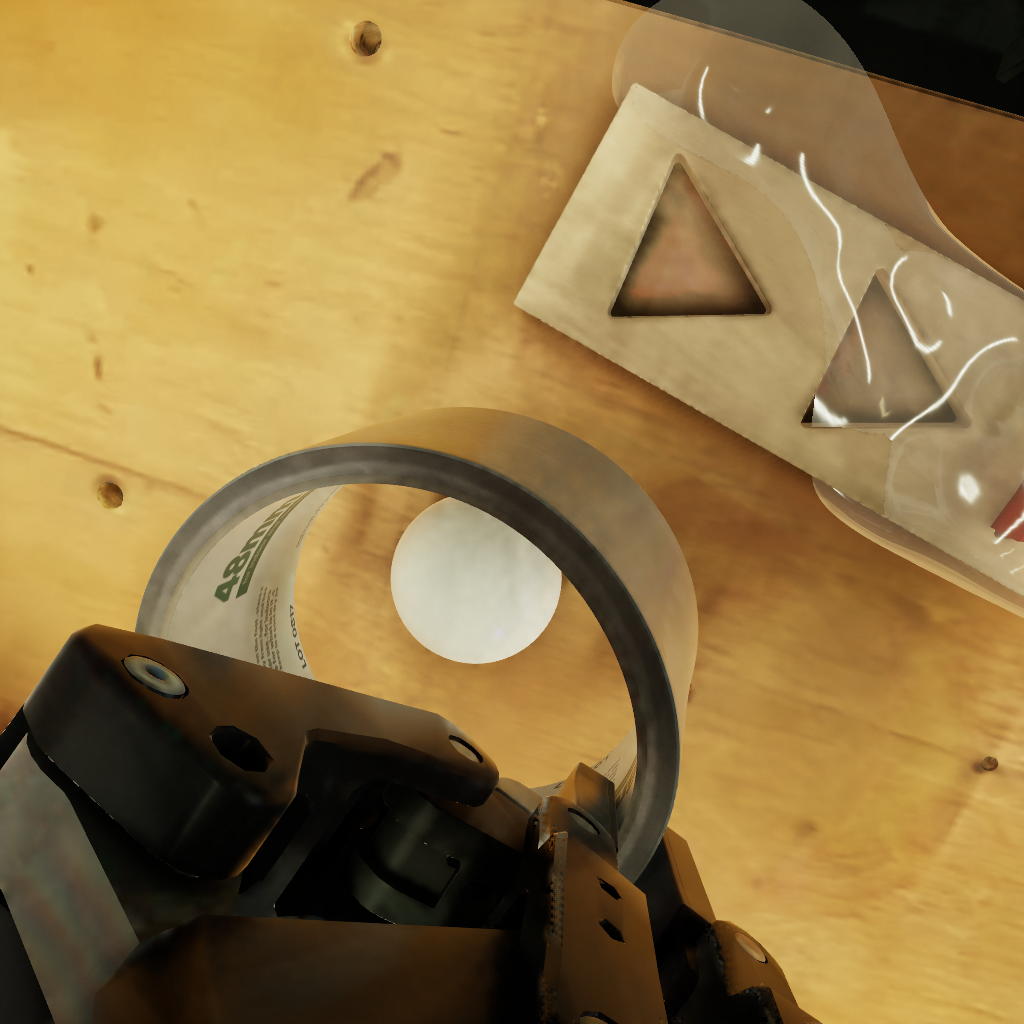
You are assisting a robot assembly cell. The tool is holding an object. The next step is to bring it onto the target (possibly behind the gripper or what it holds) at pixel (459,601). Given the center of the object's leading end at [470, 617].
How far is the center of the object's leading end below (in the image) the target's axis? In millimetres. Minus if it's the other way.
1.1
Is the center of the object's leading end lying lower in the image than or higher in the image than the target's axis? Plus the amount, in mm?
1.1 mm lower
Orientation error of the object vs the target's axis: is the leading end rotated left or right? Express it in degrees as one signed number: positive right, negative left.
6
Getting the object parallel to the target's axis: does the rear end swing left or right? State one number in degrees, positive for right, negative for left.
6
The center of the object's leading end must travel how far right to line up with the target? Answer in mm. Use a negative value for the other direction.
-3.8
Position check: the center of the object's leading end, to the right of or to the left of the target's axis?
Right
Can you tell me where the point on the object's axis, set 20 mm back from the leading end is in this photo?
[439, 651]
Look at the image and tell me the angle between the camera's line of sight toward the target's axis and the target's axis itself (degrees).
21
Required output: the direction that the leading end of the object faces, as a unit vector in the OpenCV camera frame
[0.25, -0.21, 0.94]
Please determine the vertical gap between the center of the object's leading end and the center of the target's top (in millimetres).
7.2
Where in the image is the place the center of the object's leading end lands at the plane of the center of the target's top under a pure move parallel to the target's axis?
[477, 607]
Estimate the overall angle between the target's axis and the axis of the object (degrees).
6
